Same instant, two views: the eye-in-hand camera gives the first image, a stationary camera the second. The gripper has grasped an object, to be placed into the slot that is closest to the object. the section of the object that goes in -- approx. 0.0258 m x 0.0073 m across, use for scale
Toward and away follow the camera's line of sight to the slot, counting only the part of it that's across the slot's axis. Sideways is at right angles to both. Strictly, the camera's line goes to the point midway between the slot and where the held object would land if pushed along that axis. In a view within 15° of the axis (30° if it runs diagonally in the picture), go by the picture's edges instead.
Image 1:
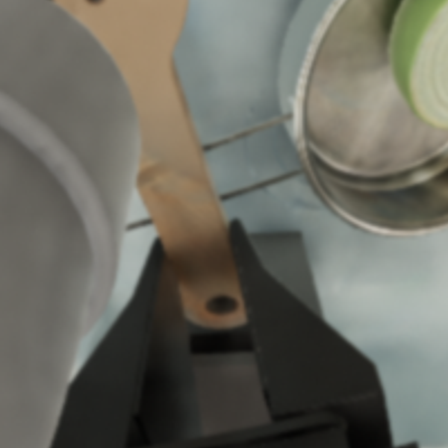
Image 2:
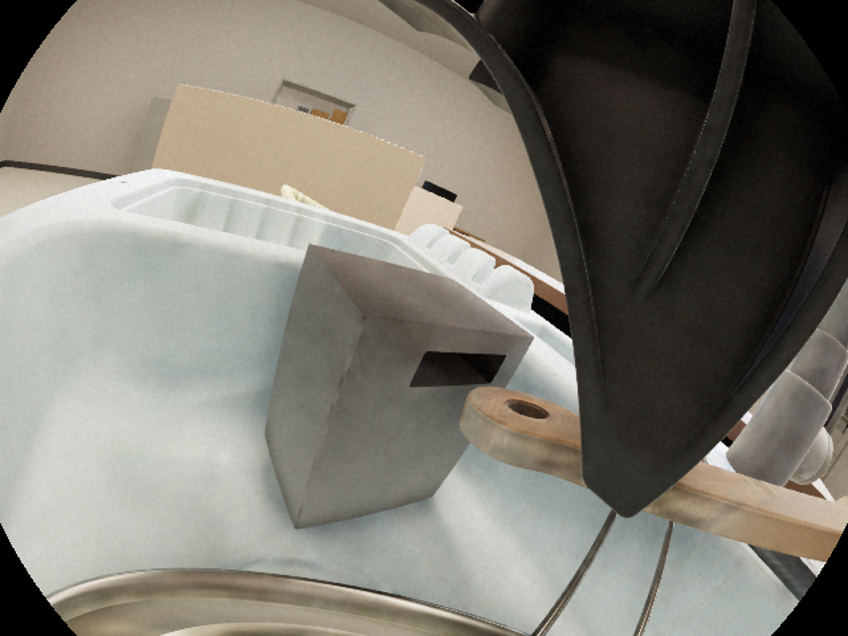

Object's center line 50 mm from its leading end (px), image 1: (190, 217)
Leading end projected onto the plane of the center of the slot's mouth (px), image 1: (231, 332)
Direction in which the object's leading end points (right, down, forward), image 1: [0.22, 0.75, 0.62]
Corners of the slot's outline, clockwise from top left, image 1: (189, 334), (277, 330), (280, 350), (189, 354)
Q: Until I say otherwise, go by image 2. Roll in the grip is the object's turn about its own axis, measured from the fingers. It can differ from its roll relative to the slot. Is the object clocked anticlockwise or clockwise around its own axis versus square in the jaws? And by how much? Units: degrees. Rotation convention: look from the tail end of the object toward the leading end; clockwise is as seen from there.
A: Clockwise, 2.9 deg
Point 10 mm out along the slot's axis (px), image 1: (234, 318)
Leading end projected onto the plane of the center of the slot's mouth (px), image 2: (456, 386)
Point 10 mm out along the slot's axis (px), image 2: (490, 396)
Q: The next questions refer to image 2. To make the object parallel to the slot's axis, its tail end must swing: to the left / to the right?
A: Left
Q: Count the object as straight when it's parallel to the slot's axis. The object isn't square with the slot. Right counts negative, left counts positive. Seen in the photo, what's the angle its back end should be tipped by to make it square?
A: 20.0°
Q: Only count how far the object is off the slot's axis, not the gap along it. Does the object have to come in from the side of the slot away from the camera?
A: Yes
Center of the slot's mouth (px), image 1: (234, 342)
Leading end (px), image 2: (470, 401)
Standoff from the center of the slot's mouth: 5.8 mm
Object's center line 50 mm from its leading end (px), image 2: (679, 485)
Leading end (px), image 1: (231, 318)
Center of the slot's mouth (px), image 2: (463, 369)
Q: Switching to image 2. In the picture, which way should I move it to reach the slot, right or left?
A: right
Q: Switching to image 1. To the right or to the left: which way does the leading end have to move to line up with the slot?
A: Right
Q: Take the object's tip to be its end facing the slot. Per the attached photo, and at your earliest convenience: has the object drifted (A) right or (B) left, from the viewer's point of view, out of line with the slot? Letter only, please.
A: B
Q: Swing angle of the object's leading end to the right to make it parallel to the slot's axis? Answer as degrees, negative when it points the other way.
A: -12.7
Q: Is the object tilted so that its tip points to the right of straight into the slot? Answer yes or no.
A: yes
